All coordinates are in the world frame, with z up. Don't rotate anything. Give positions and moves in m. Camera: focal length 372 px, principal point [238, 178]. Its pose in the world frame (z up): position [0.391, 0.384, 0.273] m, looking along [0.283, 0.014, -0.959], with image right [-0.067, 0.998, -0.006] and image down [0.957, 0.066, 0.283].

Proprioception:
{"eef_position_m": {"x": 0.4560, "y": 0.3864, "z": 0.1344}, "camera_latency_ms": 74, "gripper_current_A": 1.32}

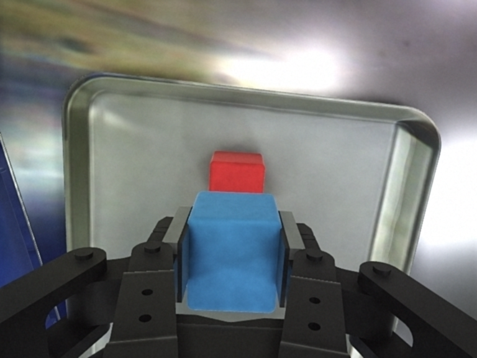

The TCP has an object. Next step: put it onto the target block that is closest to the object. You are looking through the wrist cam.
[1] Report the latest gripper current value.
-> 1.32 A
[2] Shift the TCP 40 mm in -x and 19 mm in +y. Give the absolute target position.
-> {"x": 0.4160, "y": 0.4054, "z": 0.1344}
